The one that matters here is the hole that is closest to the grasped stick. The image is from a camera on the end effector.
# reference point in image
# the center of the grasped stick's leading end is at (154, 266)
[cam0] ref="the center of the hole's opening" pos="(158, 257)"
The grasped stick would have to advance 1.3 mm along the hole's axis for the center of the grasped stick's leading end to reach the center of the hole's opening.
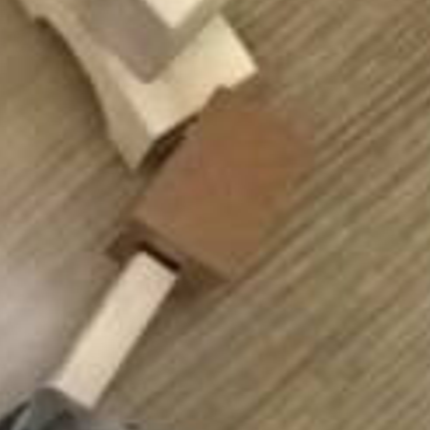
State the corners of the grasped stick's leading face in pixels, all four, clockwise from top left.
(131, 256), (142, 251), (178, 276), (165, 280)
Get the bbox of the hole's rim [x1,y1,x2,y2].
[134, 240, 183, 274]
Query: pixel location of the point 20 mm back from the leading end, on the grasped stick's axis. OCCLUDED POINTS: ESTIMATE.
(108, 336)
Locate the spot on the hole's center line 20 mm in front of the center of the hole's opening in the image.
(111, 329)
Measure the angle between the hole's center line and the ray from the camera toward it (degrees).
77
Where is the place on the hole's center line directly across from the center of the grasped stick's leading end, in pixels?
(155, 262)
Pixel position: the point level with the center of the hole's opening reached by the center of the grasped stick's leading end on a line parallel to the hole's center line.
(157, 261)
